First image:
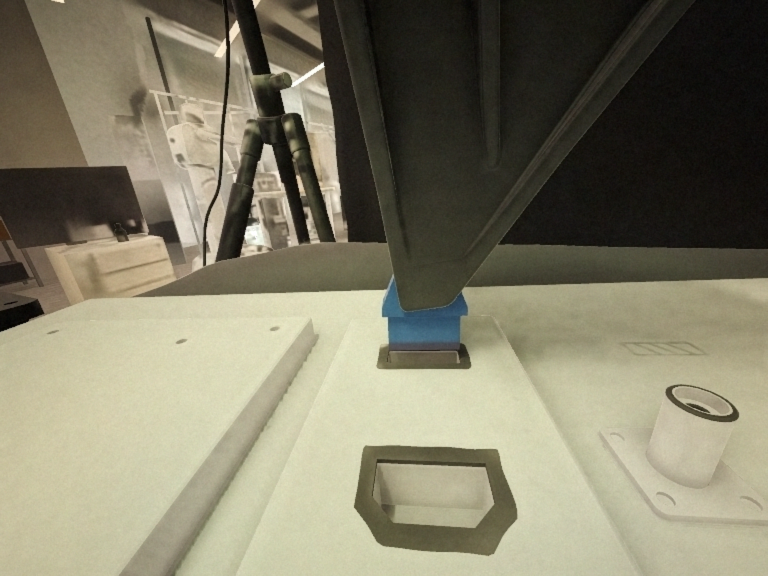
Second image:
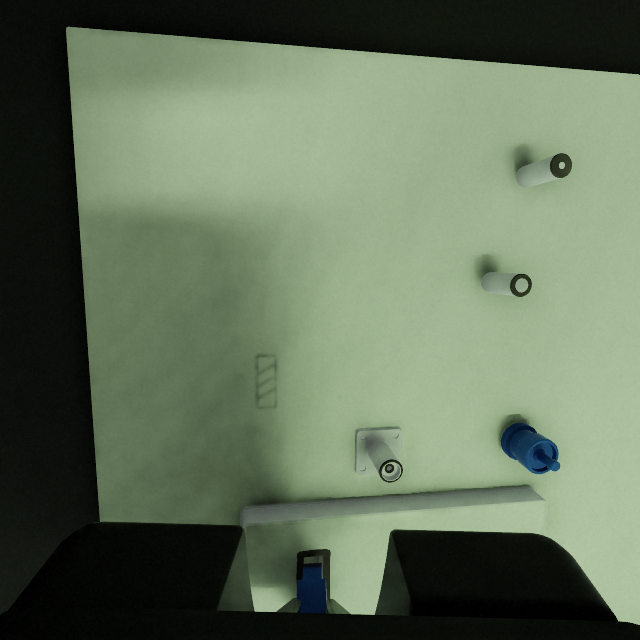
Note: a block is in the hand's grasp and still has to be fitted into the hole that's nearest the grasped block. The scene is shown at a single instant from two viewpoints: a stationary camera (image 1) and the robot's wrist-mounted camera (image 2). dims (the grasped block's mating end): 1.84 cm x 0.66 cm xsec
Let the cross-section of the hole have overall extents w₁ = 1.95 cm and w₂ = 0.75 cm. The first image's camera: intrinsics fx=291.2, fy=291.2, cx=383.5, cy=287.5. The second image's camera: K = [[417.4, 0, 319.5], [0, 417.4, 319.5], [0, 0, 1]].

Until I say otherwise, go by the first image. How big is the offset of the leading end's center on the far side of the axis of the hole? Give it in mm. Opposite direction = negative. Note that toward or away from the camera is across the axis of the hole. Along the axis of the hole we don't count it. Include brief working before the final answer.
The first image: leading end at (422, 345), hole at (422, 355)
The second image: leading end at (314, 586), hole at (313, 580)
Let g be the gap along the axis, d the offset away from the first image's camera, and s the offset to the right in the first image
s ≈ 0.1 mm
In the first image it looks 2.7 mm out along the axis: 0.84 g + 0.55 d = 2.7
In the second image it looks -0.1 mm across the axis (right is positive): -0.99 d + 0.17 s = -0.1
Solving: g = 3.1 mm, d = 0.1 mm
Final answer: 0.1

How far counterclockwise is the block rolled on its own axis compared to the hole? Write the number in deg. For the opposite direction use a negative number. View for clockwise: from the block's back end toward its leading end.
4

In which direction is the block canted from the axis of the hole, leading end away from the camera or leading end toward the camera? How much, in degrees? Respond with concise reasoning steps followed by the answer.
If it were straight, the block would be seen about 59° from end-on
It's seen about 67° from end-on
Its back end leans 67 - 59 = 8° away from the camera, so its leading end points toward the camera
Final answer: toward, 8°

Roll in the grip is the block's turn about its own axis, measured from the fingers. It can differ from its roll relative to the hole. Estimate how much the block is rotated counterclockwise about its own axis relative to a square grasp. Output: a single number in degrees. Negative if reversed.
5
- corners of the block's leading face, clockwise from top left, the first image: (389, 341), (454, 340), (459, 349), (388, 350)
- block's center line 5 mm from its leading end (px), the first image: (422, 327)
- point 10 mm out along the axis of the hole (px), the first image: (421, 322)
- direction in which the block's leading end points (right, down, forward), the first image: [0.03, 0.98, 0.20]
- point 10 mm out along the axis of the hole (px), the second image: (317, 602)
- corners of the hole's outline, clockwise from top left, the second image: (303, 557), (323, 555), (323, 603), (303, 605)
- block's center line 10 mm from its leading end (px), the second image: (313, 609)
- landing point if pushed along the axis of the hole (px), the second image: (313, 580)
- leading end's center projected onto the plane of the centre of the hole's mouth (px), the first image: (423, 355)
